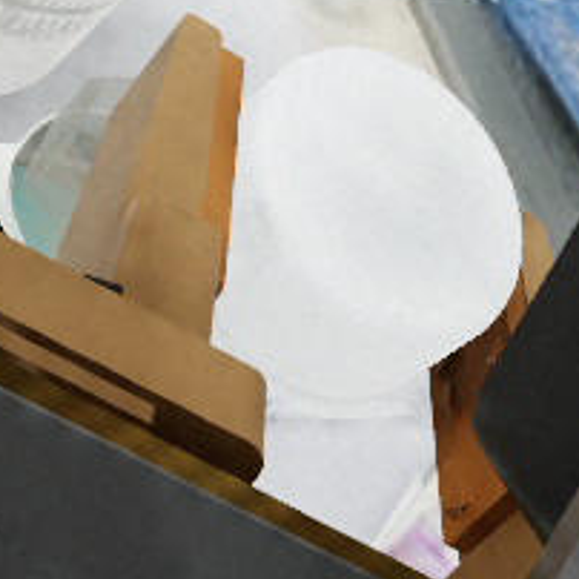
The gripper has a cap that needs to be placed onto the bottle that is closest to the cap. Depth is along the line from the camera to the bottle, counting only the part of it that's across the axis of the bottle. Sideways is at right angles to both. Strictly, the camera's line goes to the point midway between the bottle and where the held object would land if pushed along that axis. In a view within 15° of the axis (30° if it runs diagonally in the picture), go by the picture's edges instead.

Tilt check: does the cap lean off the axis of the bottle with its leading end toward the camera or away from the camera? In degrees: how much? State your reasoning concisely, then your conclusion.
Leading end at (305, 255)
10 mm back along its center line: (362, 212)
If it were straight, that would be at (368, 198)
The difference has a component of 12.6 px toward the camera
At about 6.42 px/mm, that's 12.6 / 6.42 = 2.0 mm
Its back end leans asin(2.0 / 10) = 12° that way, so its leading end points away from the camera
Final answer: Away, 12°
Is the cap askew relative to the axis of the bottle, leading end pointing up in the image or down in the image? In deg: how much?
Up, 2°
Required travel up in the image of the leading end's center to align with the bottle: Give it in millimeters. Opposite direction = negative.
14.5
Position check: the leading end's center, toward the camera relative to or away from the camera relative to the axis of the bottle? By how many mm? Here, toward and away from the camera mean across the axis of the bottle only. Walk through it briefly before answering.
Leading end at (305, 255), bottle at (172, 173)
Gap along the axis ≈ 4.8 mm
Pushed straight on, it lands at (276, 281)
Its miss has a component of 3.6 px away from the camera
Scale that way ≈ 6.72 px/mm
Offset = 3.6 / 6.72 = 0.5 mm
Final answer: Away, 0.5 mm
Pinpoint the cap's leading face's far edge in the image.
(385, 173)
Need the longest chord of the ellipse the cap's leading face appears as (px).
322 px
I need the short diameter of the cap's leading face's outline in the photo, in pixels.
245 px
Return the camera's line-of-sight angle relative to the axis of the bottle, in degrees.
50°
